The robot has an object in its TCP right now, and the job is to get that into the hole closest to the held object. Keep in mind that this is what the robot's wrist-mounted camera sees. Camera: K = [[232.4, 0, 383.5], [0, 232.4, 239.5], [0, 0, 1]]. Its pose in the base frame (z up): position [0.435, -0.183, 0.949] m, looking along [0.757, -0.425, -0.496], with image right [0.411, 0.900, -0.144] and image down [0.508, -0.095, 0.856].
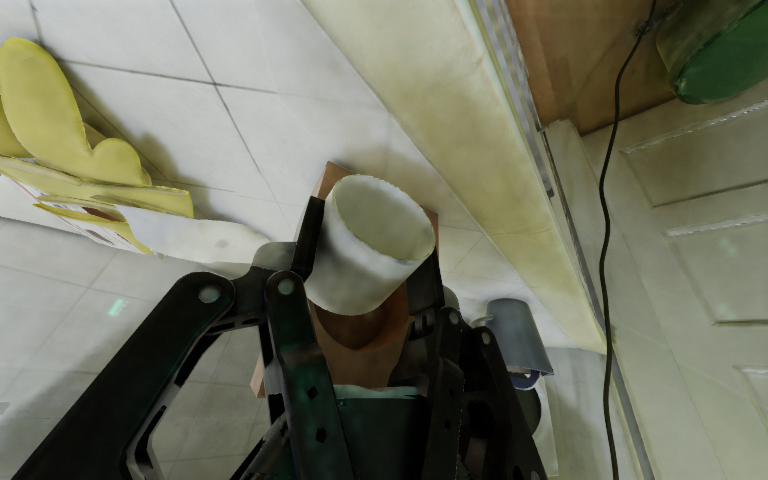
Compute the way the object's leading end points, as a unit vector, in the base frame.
[0.58, -0.79, 0.21]
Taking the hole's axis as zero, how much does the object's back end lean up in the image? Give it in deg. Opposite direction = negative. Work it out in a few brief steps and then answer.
Leading end at [343, 269]
50 mm back along its center line: [386, 219]
If it were straight, that would be at [387, 239]
The difference has a component of 19.7 px up in the image
At about 2.21 px/mm, that's 19.7 / 2.21 = 8.9 mm
Its back end leans asin(8.9 / 50) = 10° that way, so its leading end points down in the image
Final answer: +10
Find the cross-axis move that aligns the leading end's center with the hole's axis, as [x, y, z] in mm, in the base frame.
[17.6, 12.0, 10.3]
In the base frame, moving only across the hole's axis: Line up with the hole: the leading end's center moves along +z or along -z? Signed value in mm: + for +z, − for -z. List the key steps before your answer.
Move down in the image ≈ 21.9 mm, along [0.55, 0.38, 0.74]
Move farther from the camera ≈ 9.0 mm, along [0.61, 0.42, -0.67]
z: 21.9 × 0.74 + 9.0 × -0.67 = 10.2 mm
Final answer: +10.2
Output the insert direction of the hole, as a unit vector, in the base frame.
[0.56, -0.83, 0.00]
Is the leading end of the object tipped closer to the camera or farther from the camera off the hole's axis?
closer
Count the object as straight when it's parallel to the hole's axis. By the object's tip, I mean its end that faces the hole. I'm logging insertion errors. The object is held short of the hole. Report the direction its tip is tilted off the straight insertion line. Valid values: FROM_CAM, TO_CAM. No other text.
TO_CAM
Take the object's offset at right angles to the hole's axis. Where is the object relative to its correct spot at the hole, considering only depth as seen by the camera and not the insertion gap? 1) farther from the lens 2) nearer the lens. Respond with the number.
2
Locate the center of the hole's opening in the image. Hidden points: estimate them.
[366, 297]
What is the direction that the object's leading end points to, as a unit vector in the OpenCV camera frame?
[-0.50, 0.55, 0.67]
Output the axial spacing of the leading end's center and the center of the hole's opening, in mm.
6.9
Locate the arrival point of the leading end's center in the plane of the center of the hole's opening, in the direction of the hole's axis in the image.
[339, 272]
